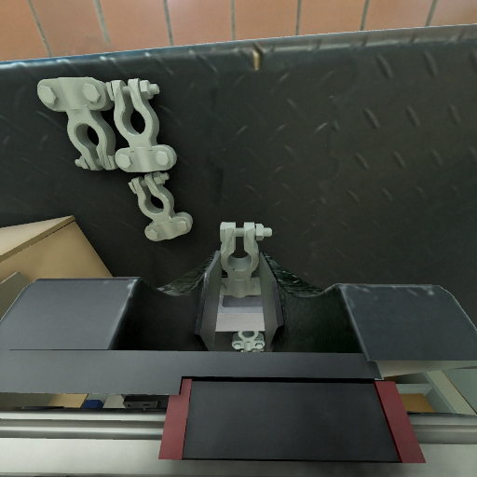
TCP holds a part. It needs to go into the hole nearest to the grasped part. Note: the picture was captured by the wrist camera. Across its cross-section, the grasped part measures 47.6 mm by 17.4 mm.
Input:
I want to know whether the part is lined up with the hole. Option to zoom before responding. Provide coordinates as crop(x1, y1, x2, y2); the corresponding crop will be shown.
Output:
crop(210, 200, 330, 320)
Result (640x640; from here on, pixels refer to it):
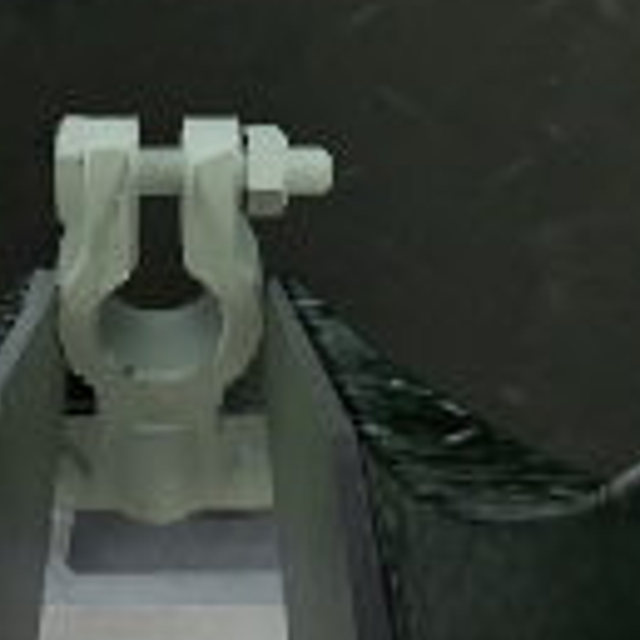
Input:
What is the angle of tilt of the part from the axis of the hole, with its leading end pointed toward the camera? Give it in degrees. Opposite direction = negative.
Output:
+13.0
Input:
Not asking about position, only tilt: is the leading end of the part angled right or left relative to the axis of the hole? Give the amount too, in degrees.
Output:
left, 0.5°
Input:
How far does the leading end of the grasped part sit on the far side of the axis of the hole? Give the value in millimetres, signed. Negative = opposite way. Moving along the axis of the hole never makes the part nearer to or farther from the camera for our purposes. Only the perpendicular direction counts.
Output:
-1.0
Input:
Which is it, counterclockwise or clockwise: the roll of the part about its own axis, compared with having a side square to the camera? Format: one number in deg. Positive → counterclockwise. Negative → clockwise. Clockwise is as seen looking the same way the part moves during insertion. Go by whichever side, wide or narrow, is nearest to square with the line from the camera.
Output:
+1.2
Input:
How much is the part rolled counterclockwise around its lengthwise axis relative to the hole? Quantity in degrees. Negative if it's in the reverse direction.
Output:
+0.5
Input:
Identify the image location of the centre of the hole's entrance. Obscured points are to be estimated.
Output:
(204, 519)
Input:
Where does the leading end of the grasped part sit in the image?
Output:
(157, 483)
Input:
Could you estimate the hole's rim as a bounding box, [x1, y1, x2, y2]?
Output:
[53, 468, 359, 573]
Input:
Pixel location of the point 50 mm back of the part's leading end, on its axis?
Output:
(160, 208)
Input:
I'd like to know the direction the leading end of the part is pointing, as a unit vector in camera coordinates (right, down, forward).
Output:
[0.00, 0.85, 0.53]
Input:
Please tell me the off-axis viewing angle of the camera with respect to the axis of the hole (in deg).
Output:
28.4°
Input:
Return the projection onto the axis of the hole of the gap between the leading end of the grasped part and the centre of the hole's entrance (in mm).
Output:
12.8 mm
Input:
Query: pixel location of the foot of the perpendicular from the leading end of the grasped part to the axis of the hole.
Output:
(206, 478)
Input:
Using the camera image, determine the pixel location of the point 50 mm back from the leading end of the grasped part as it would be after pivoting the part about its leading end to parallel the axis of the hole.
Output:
(154, 267)
